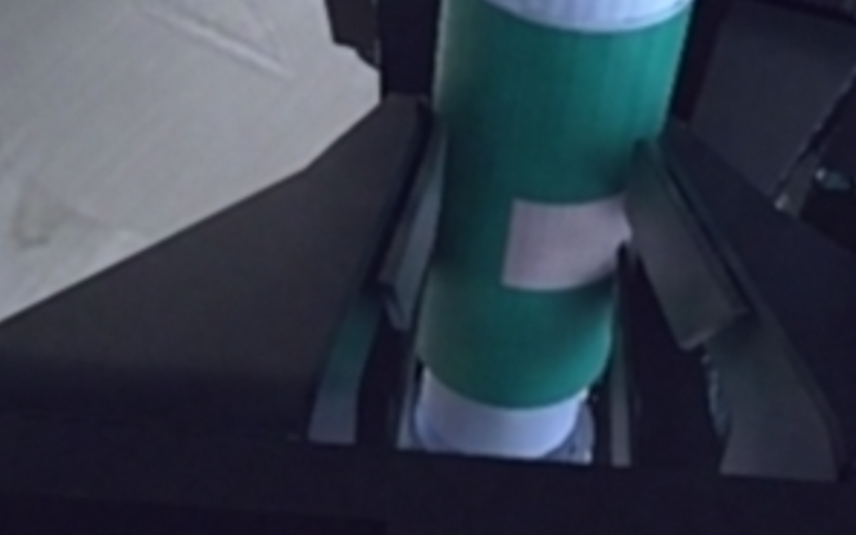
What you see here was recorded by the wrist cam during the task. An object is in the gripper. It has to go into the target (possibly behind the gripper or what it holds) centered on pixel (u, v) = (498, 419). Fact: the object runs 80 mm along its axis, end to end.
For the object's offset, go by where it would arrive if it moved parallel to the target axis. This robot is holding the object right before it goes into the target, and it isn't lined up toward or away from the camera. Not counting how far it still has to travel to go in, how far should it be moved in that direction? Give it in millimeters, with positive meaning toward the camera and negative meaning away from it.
+1.8 mm
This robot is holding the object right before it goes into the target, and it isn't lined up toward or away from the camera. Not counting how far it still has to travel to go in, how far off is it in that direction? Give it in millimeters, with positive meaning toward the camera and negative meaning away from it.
-1.8 mm
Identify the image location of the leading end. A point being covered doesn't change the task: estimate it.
(500,400)
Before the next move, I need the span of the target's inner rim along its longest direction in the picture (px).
166 px
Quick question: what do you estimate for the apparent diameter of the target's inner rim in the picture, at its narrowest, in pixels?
127 px
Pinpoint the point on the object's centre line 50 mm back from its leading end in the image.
(551,89)
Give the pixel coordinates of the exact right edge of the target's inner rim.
(580,433)
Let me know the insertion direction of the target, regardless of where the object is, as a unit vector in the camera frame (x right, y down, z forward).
[-0.15, 0.71, 0.69]
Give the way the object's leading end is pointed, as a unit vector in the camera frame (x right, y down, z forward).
[-0.15, 0.71, 0.69]
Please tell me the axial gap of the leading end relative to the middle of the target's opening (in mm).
1.8 mm
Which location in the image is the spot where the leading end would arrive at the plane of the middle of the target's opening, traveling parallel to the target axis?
(499,409)
